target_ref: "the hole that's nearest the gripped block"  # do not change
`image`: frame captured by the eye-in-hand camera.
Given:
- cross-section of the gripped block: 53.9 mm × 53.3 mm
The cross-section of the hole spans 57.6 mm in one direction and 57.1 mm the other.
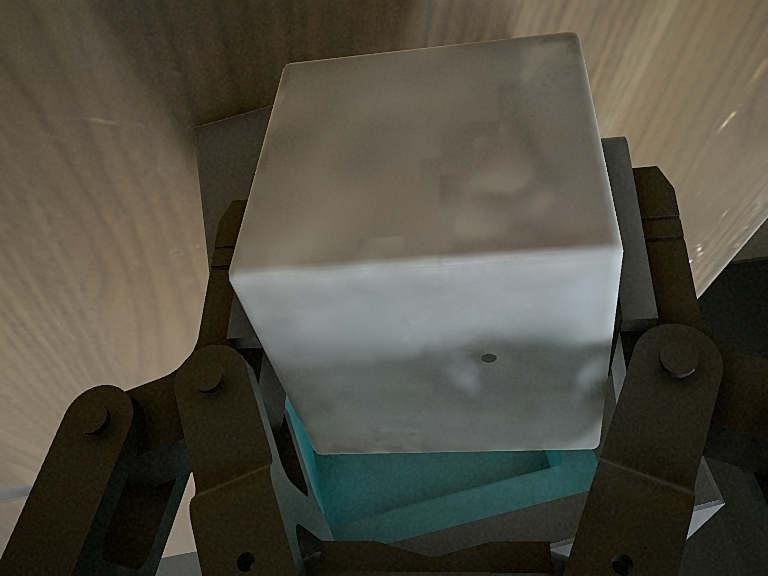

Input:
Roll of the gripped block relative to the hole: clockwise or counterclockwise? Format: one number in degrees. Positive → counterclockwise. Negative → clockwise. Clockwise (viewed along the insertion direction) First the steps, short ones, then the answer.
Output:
Across its leading end, its midline runs from (329, 345) to (583, 334)
Matched to the hole, that would run from (330, 371) to (575, 309)
So it's rolled about 14° clockwise
So: -14
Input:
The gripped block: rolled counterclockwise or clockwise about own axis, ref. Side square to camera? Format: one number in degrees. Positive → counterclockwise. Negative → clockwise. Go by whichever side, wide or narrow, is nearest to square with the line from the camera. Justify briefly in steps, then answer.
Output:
Across its leading end, its midline runs from (329, 345) to (583, 334)
Square to the camera, that would run from (329, 358) to (580, 321)
So it's rolled about 7° clockwise
So: -7
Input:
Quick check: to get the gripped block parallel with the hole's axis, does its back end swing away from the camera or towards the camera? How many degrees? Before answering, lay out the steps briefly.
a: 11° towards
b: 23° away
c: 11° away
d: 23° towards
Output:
Leading end at (453, 340)
50 mm back along its center line: (424, 157)
If it were straight, that would be at (427, 201)
The difference has a component of 47.5 px away from the camera
At about 5.06 px/mm, that's 47.5 / 5.06 = 9.4 mm
Its back end leans asin(9.4 / 50) = 11° that way, so its leading end points towards the camera
So: a
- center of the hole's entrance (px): (403, 378)
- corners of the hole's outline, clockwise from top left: (269, 308), (488, 247), (565, 463), (304, 533)
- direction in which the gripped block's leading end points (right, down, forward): [0.16, 0.64, 0.75]
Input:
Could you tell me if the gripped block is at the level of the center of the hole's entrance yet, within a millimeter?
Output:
no
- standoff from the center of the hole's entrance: 16.4 mm
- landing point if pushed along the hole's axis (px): (458, 370)
